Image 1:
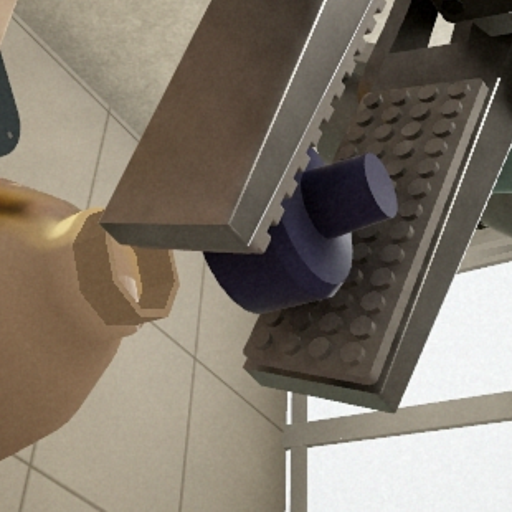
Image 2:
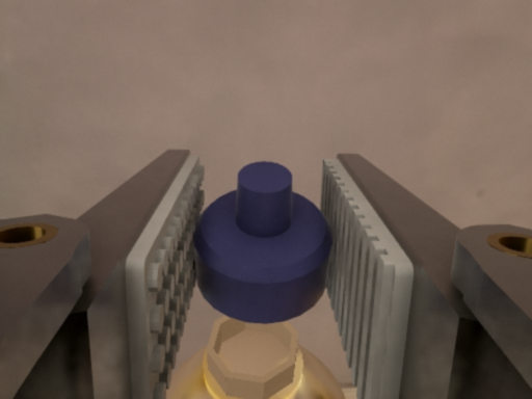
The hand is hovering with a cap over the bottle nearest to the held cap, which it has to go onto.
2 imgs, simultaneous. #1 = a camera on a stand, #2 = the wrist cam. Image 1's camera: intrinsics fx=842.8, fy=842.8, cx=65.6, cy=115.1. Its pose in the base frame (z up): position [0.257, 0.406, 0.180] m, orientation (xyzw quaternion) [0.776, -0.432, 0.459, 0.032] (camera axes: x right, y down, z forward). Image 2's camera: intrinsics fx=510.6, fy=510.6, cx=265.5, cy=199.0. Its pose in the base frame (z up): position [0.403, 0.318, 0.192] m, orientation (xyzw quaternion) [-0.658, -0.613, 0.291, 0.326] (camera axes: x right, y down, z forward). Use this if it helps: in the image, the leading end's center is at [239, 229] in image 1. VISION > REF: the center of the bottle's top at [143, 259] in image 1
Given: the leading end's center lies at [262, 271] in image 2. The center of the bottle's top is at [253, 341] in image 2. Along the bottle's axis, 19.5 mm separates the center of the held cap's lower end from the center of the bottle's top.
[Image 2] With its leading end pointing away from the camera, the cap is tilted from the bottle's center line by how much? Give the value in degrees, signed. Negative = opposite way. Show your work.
Leading end at [262, 271]
20 mm back along its center line: [264, 186]
If it were straight, that would be at [263, 186]
The difference has a component of 0.6 px further from the camera
At about 3.6 px/mm, that's 0.6 / 3.6 = 0.2 mm
Its back end leans asin(0.2 / 20) = 1° that way, so its leading end points nearer to the camera
Final answer: -1
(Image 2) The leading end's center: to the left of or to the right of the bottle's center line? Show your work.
Leading end at [262, 271], bottle at [253, 341]
Gap along the axis ≈ 19.5 mm
Pushed straight on, it lands at [260, 334]
Its miss has a component of 7.3 px to the right
Scale that way ≈ 4.7 px/mm
Offset = 7.3 / 4.7 = 1.6 mm
Final answer: Right
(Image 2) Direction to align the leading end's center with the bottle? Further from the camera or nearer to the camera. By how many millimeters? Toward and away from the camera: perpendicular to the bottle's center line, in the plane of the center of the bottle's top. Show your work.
Image 2: leading end at [262, 271], bottle at [253, 341]
Image 1: leading end at [239, 229], bottle at [143, 259]
Let g be the gap along the axis, d the offset away from image 2's camera, and s the offset to the right in image 2
s ≈ 1.6 mm
In image 2 it looks 12.9 mm out along the axis: 0.59 g + 0.81 d - 0.01 s = 12.9
In image 1 it looks 14.9 mm out along the axis: 0.83 g - 0.41 d - 0.37 s = 14.9
Solving: g = 19.5 mm, d = 1.7 mm
Final answer: Nearer, 1.7 mm
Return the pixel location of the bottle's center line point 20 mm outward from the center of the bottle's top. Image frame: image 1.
[249, 226]
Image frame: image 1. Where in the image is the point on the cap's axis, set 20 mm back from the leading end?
[366, 189]
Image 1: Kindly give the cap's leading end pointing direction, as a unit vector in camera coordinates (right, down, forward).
[-0.73, 0.35, 0.59]
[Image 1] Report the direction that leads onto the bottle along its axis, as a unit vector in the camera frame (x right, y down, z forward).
[-0.74, 0.35, 0.58]
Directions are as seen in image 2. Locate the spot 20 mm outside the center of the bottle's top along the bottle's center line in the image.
[253, 275]
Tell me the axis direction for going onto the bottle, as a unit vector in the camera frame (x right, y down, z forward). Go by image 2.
[-0.02, 0.79, 0.62]
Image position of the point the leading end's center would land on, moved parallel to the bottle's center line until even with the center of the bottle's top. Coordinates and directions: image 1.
[136, 262]
